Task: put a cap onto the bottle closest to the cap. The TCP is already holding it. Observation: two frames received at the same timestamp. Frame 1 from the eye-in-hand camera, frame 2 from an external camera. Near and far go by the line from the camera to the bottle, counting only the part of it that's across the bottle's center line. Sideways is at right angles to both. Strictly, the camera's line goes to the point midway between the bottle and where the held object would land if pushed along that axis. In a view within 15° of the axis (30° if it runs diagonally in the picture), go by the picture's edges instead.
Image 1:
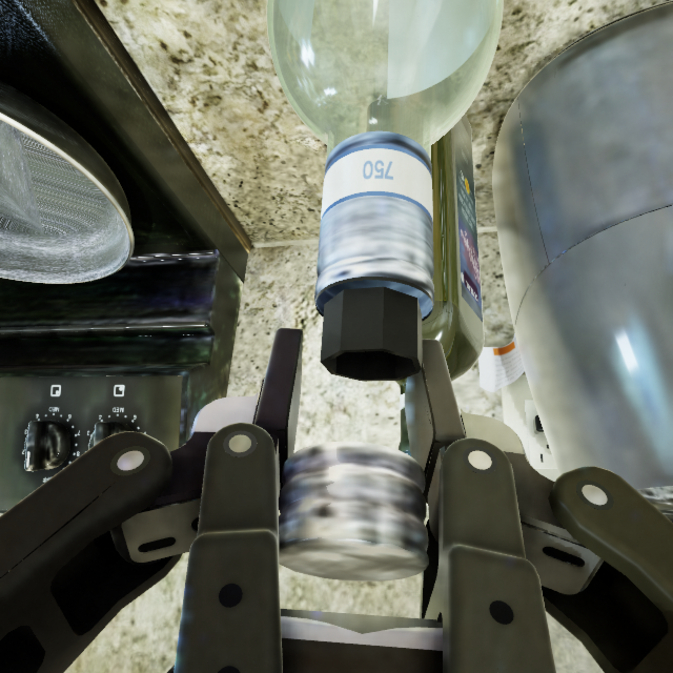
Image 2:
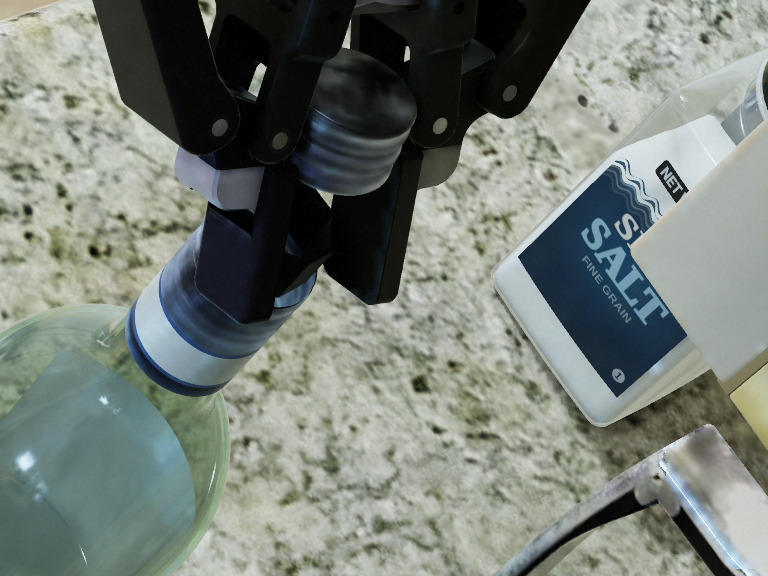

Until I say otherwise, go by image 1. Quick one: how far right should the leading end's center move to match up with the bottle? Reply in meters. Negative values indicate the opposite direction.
+0.0033
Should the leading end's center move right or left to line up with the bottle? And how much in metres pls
right, 0.0033 m
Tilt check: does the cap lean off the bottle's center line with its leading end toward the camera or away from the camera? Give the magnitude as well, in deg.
away, 16°
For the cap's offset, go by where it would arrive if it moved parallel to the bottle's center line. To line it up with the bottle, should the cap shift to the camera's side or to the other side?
the other side
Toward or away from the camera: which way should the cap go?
Away from the camera
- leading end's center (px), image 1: [353, 471]
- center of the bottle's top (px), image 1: [371, 366]
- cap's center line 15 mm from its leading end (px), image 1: [350, 546]
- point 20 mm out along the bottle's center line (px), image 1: [369, 452]
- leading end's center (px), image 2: [326, 151]
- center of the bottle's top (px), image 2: [292, 217]
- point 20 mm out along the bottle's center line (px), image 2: [333, 171]
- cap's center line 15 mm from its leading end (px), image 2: [349, 99]
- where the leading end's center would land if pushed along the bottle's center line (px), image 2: [274, 208]
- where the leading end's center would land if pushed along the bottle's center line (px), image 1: [358, 361]
